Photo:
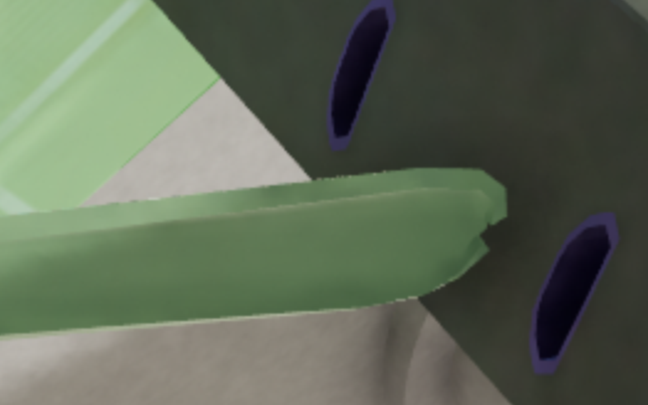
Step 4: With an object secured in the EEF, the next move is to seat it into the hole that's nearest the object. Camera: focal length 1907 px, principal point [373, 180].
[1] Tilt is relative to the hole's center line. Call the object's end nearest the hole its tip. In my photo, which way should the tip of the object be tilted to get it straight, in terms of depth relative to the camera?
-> Toward the camera
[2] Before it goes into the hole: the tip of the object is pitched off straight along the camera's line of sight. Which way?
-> Away from the lens
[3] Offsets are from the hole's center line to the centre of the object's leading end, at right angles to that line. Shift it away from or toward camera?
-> Away
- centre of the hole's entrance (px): [567, 289]
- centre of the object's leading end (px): [489, 225]
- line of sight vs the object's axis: 45.0 degrees
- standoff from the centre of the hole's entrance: 9.0 mm
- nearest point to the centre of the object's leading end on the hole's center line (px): [495, 306]
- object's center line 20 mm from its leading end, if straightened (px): [310, 260]
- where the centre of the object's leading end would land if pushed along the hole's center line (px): [561, 210]
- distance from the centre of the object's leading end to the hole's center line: 7.3 mm
